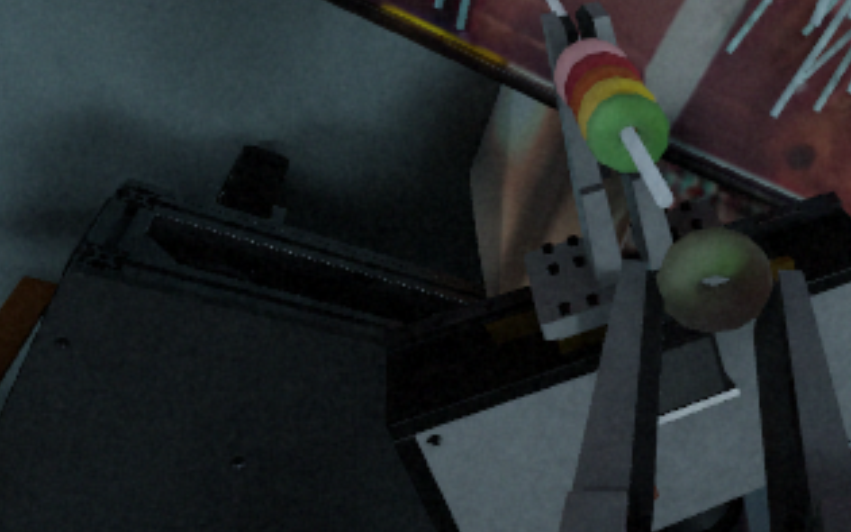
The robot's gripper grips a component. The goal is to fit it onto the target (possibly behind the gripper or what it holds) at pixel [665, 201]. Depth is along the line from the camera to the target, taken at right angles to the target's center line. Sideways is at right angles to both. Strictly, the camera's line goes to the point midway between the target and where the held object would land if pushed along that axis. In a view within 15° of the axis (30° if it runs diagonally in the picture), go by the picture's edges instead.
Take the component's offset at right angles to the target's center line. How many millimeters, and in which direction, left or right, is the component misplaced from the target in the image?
2 mm, right
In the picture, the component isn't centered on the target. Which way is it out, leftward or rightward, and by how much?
Rightward, 2 mm
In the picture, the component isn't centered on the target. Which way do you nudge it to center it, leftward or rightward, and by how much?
Leftward, 2 mm
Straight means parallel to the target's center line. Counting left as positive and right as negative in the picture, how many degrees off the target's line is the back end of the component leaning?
17°
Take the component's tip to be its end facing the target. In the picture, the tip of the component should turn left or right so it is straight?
left
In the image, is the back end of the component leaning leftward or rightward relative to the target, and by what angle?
Leftward, 17°
